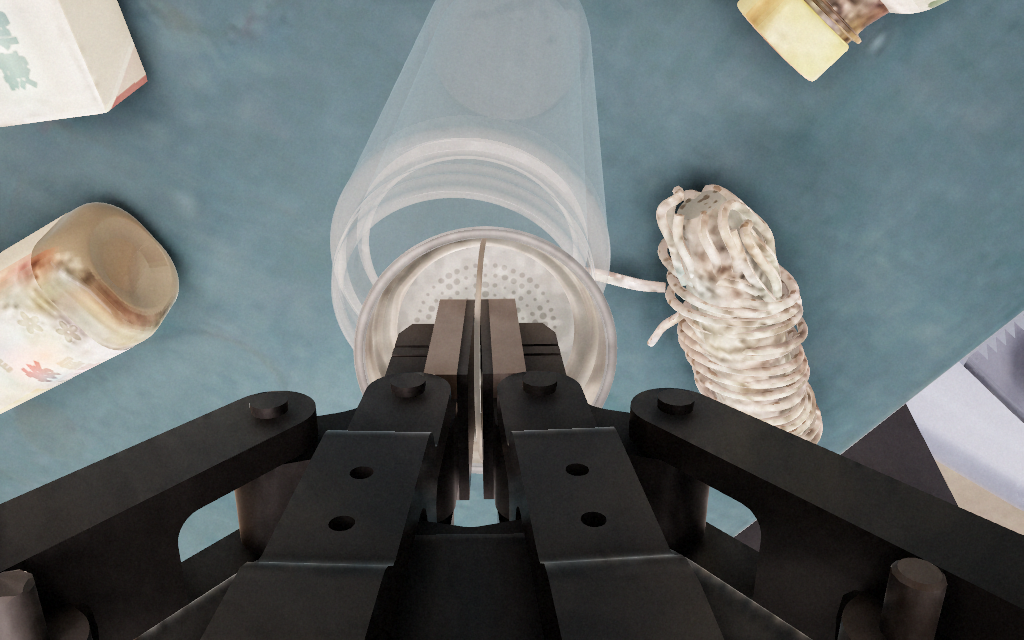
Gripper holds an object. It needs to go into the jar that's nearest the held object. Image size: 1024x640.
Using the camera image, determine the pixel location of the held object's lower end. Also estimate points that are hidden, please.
[485, 332]
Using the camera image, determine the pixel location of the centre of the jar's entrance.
[461, 307]
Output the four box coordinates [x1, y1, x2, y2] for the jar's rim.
[341, 199, 581, 398]
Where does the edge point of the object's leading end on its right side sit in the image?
[584, 345]
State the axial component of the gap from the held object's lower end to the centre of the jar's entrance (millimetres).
8.4 mm
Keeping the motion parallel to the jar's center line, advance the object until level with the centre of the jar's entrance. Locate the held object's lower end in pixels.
[488, 309]
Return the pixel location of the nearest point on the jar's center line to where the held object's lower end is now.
[457, 329]
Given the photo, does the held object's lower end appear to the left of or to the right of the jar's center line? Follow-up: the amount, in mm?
Right, 6.1 mm
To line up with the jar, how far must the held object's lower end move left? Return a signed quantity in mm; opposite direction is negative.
6.1
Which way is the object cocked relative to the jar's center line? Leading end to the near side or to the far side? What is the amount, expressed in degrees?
Far side, 18°
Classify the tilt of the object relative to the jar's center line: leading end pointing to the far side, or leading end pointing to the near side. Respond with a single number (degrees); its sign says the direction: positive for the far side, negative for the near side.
18
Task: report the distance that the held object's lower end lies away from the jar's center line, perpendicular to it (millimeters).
6.1 mm
